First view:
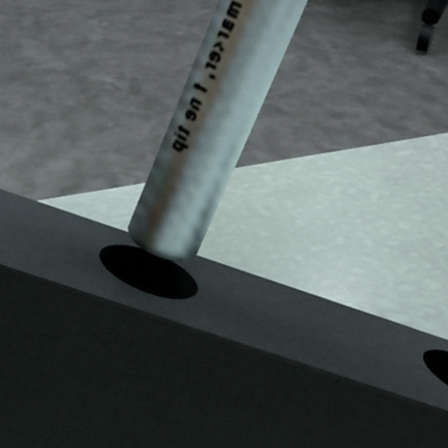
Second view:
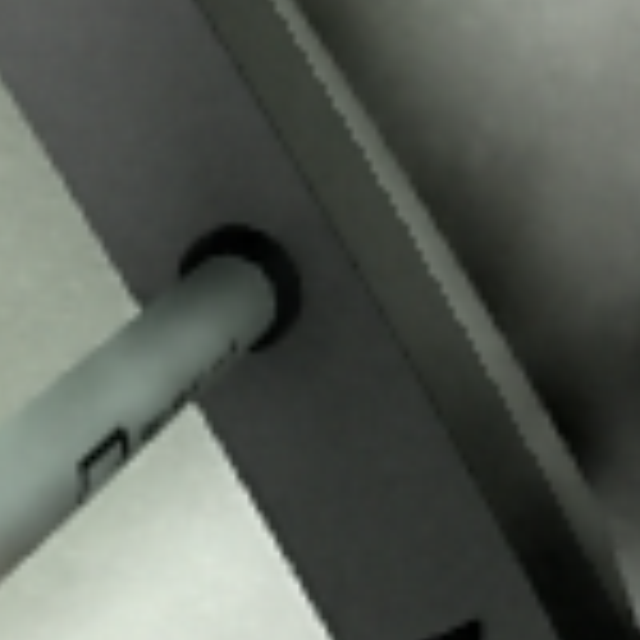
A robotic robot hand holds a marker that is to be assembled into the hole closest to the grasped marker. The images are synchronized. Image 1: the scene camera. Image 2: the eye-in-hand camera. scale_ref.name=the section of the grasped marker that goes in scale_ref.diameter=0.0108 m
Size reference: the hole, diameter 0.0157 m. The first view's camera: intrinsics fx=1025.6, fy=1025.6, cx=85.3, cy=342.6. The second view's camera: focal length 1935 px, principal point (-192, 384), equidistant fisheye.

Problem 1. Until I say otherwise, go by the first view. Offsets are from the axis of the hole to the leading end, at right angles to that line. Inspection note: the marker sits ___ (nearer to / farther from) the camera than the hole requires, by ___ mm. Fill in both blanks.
Nearer to, 0.7 mm
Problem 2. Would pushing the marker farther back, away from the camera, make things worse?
No
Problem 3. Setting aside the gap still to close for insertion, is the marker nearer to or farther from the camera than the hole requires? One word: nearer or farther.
nearer
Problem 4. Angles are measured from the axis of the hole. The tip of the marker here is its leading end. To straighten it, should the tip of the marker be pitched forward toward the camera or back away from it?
The tip should be pitched back away from the camera.
